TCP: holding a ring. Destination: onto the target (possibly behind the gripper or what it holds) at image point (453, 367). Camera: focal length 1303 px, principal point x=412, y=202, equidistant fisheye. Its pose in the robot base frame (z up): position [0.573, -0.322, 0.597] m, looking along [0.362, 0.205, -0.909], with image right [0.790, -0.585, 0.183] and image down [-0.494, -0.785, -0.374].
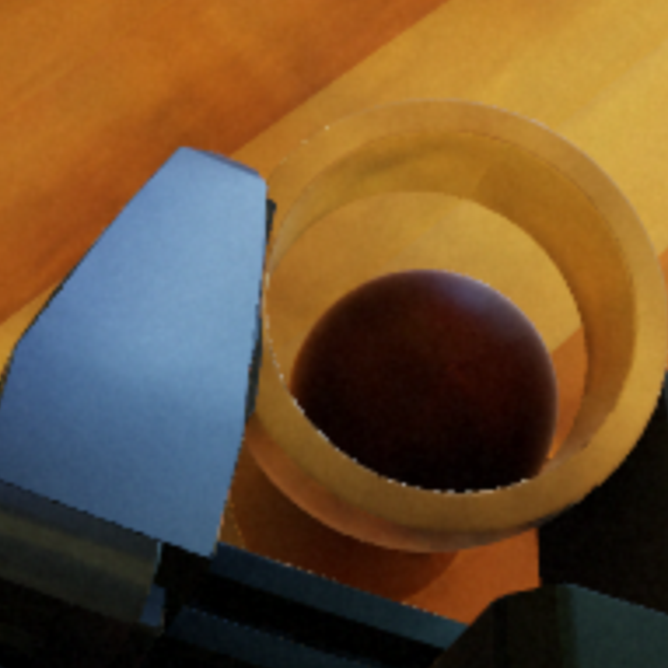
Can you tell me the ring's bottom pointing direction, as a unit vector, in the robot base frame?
[0.02, 0.01, -1.00]

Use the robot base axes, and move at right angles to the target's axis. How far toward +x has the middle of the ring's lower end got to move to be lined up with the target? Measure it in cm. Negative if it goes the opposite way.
0.2

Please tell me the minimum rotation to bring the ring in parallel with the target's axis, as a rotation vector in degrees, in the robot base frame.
[0, 1, 0]

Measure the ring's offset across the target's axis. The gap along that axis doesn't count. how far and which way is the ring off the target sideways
4 mm left

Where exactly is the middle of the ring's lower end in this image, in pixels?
x=424, y=348

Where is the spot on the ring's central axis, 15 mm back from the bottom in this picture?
x=454, y=305

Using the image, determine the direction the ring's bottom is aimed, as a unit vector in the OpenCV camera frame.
[-0.17, 0.36, 0.92]

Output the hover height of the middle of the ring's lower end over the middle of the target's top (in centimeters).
0.3 cm

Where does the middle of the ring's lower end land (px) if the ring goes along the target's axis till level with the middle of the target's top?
x=418, y=356

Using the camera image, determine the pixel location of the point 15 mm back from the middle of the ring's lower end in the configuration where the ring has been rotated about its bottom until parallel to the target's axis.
x=456, y=302

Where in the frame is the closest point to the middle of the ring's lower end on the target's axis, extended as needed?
x=459, y=360
